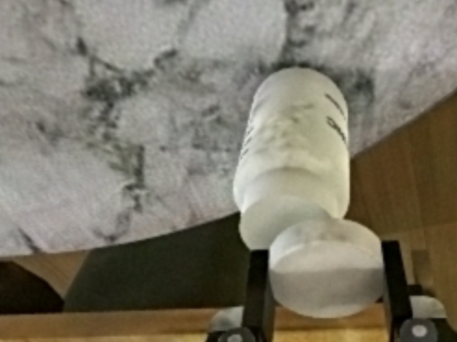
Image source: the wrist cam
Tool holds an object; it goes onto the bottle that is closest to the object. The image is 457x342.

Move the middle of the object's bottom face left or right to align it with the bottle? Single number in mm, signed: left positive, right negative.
16.4

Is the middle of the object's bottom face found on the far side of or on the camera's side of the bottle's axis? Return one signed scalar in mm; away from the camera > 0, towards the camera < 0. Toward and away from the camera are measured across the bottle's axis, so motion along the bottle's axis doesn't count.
1.2
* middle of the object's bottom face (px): (327, 260)
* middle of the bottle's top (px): (288, 233)
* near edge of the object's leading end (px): (332, 216)
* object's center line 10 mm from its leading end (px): (327, 279)
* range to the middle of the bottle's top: 18.3 cm
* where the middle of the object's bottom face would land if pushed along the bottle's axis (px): (327, 238)
